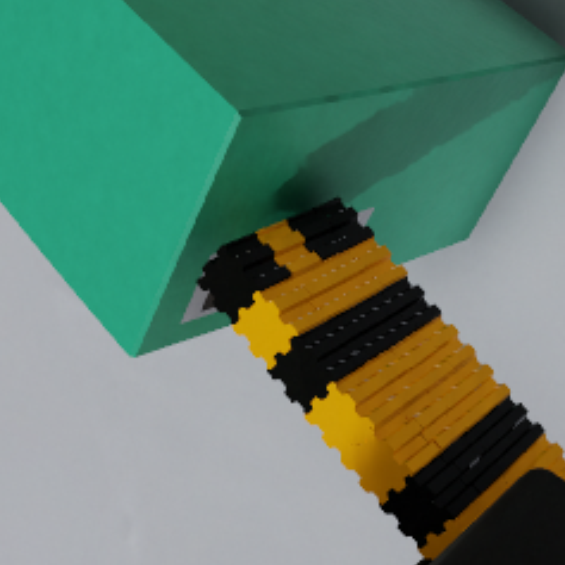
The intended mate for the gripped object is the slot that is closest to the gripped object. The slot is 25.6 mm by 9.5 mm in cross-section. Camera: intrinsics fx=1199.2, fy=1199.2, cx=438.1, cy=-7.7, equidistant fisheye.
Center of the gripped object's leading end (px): (269, 234)
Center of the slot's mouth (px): (282, 263)
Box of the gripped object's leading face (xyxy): [192, 194, 339, 278]
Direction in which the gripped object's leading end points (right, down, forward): [-0.65, -0.71, 0.28]
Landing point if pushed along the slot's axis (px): (256, 222)

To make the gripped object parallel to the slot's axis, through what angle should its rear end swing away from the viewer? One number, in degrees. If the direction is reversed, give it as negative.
-12.7

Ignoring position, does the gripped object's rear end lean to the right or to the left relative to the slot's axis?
Left

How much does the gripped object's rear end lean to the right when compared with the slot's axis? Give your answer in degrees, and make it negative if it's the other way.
-6.5

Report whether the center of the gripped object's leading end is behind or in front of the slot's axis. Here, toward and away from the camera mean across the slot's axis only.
In front
